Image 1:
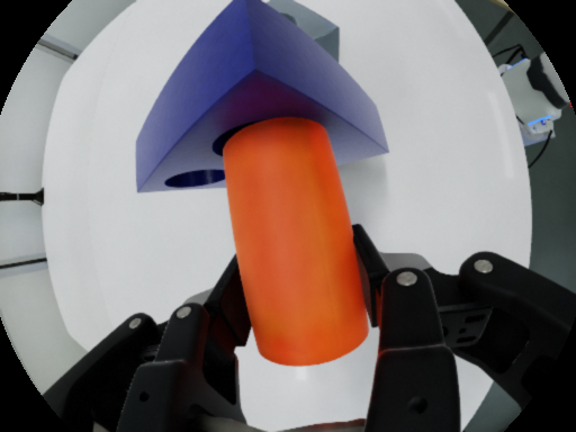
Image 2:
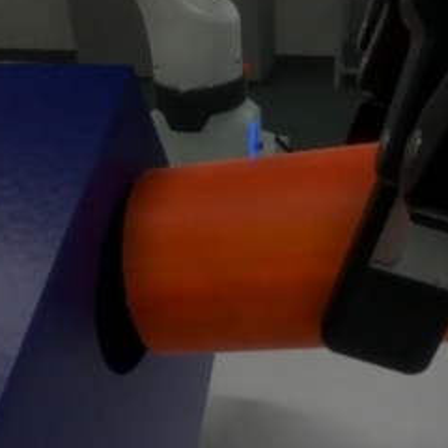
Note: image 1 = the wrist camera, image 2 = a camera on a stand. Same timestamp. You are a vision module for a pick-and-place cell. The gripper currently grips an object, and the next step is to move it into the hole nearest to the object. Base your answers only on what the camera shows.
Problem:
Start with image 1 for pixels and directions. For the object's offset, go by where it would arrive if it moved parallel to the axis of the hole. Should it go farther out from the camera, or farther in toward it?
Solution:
Farther out from the camera, 2.4 mm.
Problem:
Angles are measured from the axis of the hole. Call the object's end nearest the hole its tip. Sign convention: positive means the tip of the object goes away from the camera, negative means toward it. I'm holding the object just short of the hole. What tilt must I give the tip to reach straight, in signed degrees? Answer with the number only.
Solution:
-9
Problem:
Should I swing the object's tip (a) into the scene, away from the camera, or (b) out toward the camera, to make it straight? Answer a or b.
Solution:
b
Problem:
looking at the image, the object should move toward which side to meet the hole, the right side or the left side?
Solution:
the left side
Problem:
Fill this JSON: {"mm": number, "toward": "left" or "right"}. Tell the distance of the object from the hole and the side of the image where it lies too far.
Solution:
{"mm": 4.4, "toward": "right"}
